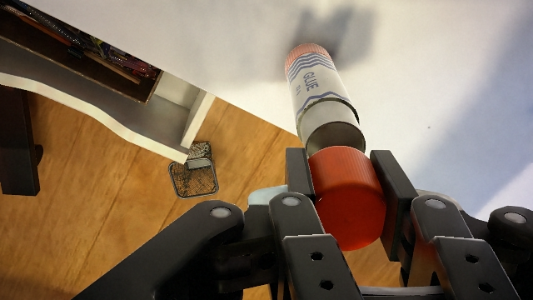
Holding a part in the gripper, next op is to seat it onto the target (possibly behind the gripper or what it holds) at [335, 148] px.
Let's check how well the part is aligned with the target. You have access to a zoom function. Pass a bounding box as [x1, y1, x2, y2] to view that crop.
[250, 60, 440, 250]
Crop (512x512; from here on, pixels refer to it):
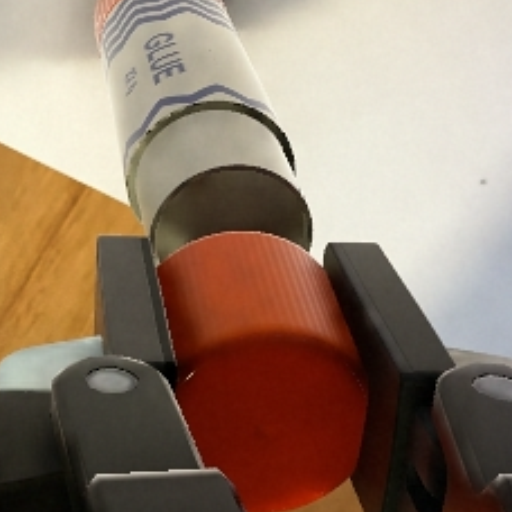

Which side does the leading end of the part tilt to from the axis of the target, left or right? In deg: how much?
Right, 0.8°

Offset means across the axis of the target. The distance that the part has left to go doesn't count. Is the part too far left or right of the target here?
left

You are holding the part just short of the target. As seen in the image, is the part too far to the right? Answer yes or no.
No

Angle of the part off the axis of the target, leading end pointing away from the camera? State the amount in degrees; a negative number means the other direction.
0.9

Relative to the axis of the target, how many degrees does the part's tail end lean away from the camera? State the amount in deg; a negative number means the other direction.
-0.9

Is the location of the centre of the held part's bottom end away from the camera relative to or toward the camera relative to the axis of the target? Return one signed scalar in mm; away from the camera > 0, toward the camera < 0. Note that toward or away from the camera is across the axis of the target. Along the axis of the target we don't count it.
2.6

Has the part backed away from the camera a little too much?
Yes

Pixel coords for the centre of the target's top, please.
[230, 239]

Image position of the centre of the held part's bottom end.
[234, 320]

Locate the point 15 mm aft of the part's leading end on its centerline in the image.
[251, 384]

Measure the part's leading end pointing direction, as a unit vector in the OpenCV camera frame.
[-0.01, -0.47, 0.88]

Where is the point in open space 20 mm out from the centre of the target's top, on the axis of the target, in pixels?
[255, 313]

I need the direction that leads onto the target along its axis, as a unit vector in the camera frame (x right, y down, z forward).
[-0.03, -0.48, 0.88]

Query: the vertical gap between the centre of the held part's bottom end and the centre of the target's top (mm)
16.2 mm

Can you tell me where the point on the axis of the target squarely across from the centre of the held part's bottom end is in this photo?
[250, 298]

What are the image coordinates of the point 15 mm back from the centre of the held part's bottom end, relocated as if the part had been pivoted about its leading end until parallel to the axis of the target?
[253, 386]

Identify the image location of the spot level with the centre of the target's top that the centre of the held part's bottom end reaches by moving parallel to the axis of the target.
[215, 259]
